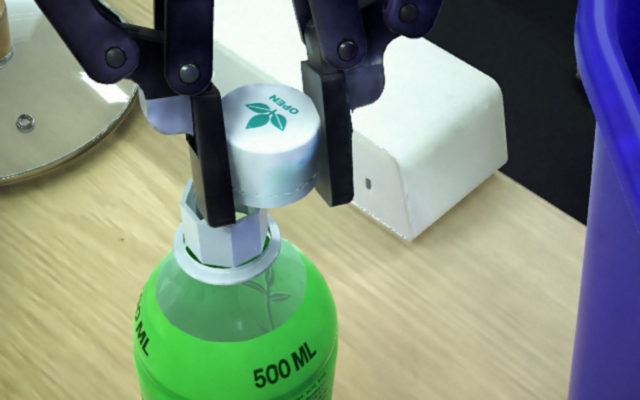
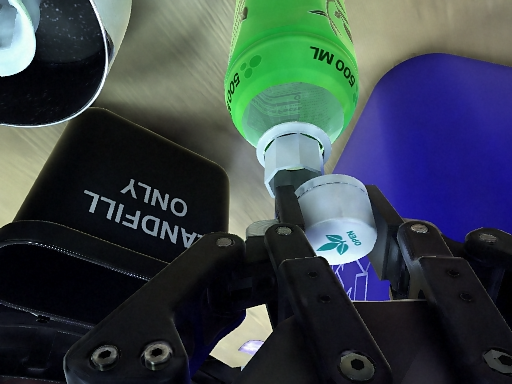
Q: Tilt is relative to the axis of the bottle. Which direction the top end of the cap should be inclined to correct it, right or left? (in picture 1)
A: It should be inclined to the left.
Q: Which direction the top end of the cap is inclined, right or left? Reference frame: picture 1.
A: It is inclined to the right.
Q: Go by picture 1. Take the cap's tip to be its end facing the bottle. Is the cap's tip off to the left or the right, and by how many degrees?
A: The left, 3°
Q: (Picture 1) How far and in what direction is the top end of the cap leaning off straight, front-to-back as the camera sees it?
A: 2° away from the camera
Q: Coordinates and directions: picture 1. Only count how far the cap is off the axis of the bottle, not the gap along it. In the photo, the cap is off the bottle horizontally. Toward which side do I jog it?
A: The left side
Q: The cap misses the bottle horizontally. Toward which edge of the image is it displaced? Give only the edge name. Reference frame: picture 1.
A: right
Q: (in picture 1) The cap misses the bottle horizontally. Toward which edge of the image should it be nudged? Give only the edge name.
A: left
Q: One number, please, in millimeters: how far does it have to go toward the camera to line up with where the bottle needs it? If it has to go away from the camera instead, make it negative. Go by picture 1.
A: +1.7 mm
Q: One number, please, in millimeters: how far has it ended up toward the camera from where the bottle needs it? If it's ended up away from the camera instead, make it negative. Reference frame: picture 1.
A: -1.7 mm
